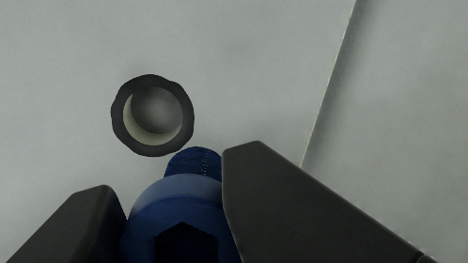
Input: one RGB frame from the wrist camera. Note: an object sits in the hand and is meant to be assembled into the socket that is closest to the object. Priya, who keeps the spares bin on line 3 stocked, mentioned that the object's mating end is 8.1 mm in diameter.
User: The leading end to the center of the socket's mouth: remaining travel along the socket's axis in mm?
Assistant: Can't tell exactly from nearly end-on: roughly 17 to 31 mm. A look from the side would settle it.
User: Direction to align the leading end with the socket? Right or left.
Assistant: left
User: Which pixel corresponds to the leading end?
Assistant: (197, 176)
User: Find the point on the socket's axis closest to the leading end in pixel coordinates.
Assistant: (135, 145)
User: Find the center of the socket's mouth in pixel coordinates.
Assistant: (152, 116)
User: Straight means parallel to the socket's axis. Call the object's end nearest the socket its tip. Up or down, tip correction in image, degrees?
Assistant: Down 2°
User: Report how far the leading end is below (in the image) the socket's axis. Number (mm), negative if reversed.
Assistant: 3.9
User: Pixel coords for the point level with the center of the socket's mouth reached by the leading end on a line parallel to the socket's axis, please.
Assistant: (204, 143)
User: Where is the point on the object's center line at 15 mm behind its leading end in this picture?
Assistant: (191, 214)
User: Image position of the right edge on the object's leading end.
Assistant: (229, 177)
